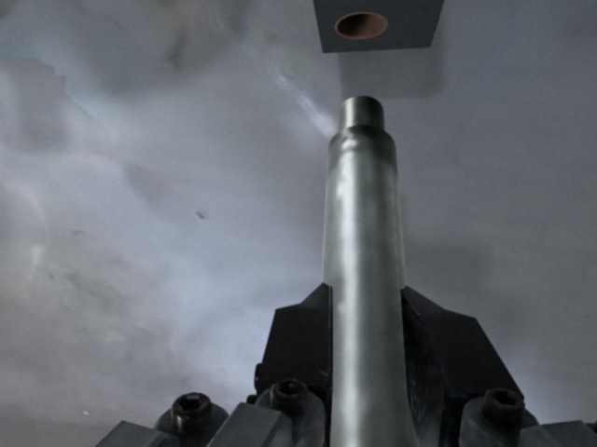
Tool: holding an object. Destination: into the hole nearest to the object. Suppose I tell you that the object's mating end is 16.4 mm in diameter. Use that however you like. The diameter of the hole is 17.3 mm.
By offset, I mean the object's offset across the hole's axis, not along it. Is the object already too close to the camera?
No
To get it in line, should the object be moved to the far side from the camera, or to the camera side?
To the camera side, 1.5 mm.
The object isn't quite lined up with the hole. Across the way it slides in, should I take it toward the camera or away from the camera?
toward
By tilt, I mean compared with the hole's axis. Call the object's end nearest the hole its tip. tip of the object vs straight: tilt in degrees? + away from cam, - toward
+31.4°
